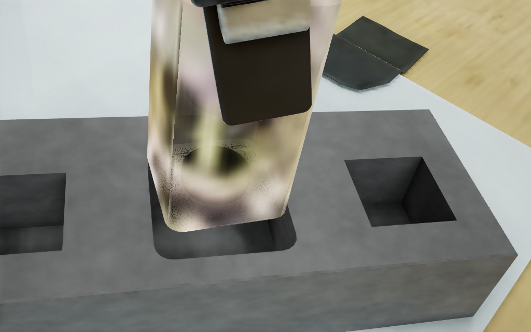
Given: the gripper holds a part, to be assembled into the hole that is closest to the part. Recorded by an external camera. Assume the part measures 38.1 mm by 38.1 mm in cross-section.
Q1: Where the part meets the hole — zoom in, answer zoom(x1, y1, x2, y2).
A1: zoom(100, 82, 350, 332)
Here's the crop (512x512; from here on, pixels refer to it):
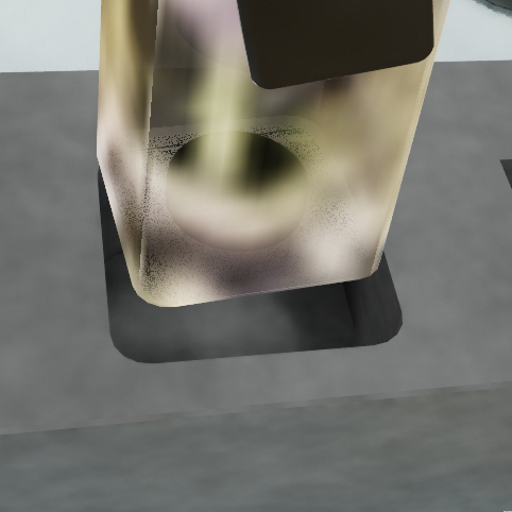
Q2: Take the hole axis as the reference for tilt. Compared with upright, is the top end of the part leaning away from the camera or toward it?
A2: away
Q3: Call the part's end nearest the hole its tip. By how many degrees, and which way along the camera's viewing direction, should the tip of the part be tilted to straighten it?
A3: 2° away from the camera
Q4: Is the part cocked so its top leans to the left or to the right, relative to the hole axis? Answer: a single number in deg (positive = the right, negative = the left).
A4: 1
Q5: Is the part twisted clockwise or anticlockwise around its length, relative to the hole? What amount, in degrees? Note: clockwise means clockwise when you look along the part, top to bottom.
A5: Anticlockwise, 7 deg
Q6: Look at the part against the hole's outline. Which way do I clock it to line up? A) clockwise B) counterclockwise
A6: A
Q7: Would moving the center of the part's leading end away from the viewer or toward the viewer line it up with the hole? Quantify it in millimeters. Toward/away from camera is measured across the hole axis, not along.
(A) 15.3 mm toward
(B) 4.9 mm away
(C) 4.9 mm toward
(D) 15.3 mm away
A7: C
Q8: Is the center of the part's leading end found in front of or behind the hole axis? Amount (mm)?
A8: Behind, 4.9 mm
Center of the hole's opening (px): (244, 241)
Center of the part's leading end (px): (234, 206)
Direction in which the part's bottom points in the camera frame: [-0.16, 0.73, 0.67]
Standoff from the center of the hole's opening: 2.5 mm
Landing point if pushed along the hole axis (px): (233, 217)
